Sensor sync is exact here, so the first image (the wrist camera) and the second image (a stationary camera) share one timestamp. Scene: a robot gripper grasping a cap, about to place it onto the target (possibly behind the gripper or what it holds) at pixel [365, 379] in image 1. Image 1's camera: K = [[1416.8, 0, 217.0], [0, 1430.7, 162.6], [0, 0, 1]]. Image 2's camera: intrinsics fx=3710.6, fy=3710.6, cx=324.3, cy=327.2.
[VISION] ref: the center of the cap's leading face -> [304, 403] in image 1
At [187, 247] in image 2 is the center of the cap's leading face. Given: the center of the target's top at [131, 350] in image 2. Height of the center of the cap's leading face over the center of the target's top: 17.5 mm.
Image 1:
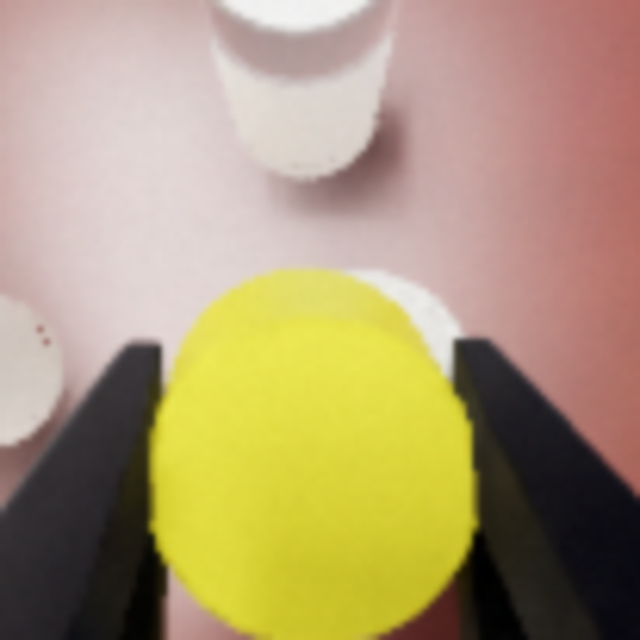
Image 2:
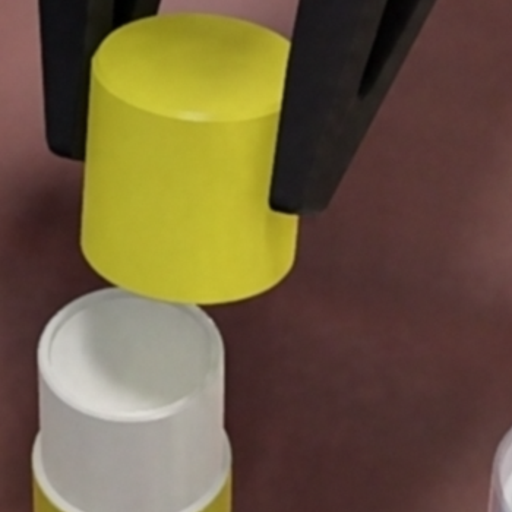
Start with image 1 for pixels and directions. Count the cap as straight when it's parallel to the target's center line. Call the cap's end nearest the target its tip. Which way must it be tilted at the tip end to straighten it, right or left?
right

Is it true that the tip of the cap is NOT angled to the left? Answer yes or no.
no

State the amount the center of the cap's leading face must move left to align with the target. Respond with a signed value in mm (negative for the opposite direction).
-6.2

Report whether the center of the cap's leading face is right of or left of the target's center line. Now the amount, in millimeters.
left, 6.2 mm

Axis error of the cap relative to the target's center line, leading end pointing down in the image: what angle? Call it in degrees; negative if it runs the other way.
-14.3

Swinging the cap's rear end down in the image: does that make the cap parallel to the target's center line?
no

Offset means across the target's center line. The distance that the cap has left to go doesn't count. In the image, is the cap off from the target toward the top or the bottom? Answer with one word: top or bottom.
bottom

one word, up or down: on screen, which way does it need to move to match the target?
up
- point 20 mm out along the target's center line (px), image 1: [372, 374]
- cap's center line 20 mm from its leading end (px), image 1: [310, 467]
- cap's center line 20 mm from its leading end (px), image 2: [199, 99]
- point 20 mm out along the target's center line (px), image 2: [130, 233]
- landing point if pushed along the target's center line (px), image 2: [186, 349]
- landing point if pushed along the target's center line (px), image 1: [306, 404]

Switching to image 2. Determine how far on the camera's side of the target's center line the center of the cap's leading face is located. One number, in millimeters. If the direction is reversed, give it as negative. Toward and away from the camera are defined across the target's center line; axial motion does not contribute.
-0.1
